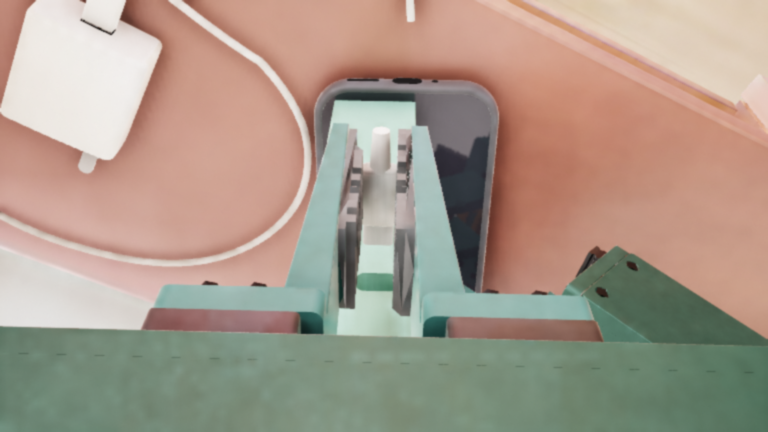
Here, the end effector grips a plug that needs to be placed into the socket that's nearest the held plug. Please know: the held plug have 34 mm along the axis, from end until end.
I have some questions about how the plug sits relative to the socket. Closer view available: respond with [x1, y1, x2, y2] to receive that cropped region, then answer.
[210, 70, 510, 370]
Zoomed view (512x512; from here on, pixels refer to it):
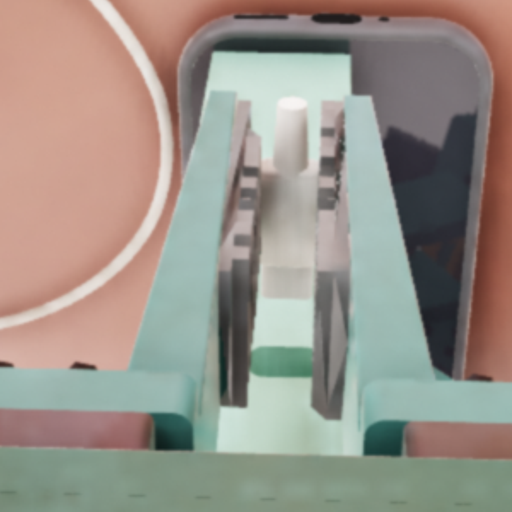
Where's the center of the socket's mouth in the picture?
(285, 361)
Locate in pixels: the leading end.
(286, 295)
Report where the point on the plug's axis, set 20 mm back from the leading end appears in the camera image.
(289, 187)
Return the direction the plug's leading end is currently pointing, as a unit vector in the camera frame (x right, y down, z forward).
[-0.03, 0.85, 0.53]
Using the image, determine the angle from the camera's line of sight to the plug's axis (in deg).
56°
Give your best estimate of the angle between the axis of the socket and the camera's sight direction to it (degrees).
50°
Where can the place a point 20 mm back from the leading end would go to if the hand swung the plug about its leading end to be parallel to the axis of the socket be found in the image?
(286, 191)
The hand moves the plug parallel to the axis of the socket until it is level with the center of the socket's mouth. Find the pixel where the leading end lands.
(286, 394)
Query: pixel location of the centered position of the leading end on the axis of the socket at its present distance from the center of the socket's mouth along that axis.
(285, 264)
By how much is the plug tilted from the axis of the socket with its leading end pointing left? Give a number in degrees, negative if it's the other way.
1
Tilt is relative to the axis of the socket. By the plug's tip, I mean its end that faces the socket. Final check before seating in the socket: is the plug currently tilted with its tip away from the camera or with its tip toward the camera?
It is tilted with its tip 3° toward the camera.
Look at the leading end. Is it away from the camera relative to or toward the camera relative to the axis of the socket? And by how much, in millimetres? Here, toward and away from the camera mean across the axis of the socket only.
Toward, 9 mm
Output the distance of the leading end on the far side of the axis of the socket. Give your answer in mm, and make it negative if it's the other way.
-9
